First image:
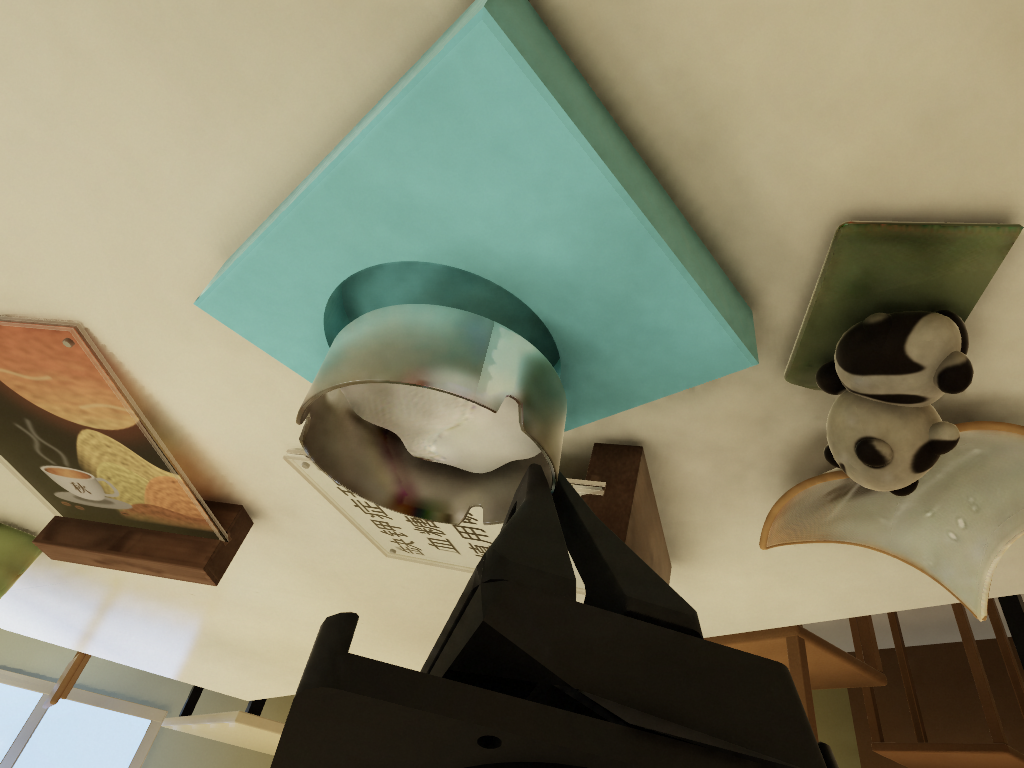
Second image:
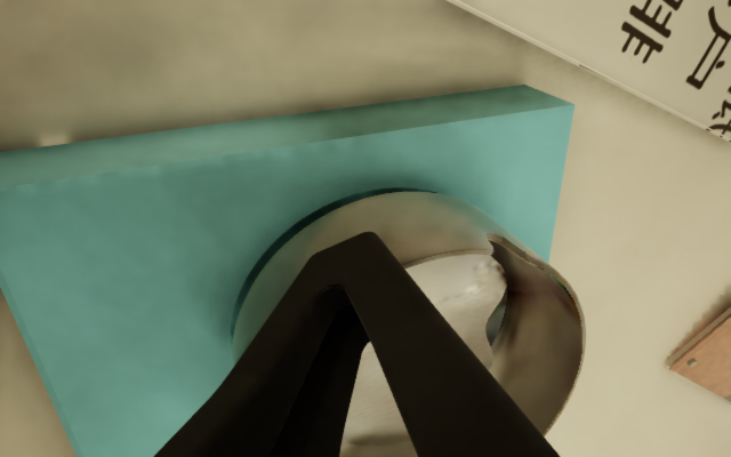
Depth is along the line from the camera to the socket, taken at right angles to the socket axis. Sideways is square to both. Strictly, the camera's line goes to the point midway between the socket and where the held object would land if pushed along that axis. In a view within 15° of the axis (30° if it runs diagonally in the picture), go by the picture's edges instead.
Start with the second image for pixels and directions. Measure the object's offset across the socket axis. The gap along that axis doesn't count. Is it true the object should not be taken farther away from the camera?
No
